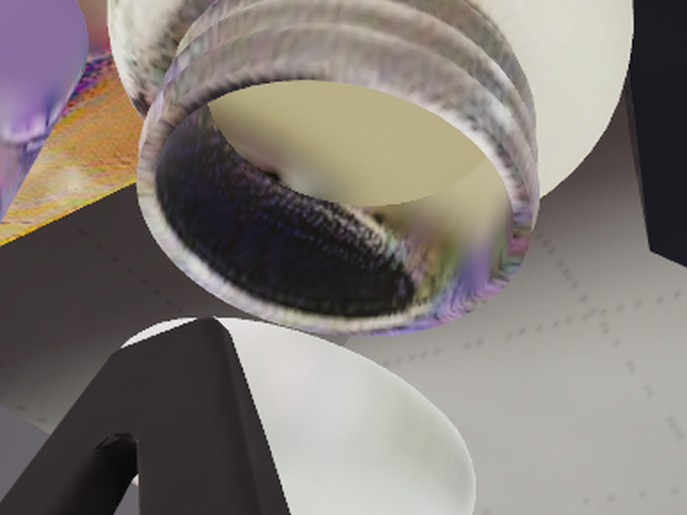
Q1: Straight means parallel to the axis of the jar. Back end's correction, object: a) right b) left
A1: a

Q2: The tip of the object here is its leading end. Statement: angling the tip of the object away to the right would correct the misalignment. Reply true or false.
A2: false

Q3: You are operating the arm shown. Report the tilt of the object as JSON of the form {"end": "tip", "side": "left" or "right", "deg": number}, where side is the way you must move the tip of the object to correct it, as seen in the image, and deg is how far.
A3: {"end": "tip", "side": "left", "deg": 8}

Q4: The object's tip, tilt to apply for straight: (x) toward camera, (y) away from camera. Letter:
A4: y

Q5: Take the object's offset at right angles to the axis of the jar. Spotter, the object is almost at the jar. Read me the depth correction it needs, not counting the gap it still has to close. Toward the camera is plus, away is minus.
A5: +26 mm

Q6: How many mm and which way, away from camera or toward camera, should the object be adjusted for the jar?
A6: 26 mm toward the camera.

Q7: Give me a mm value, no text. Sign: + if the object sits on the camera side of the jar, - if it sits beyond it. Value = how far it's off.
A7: -26
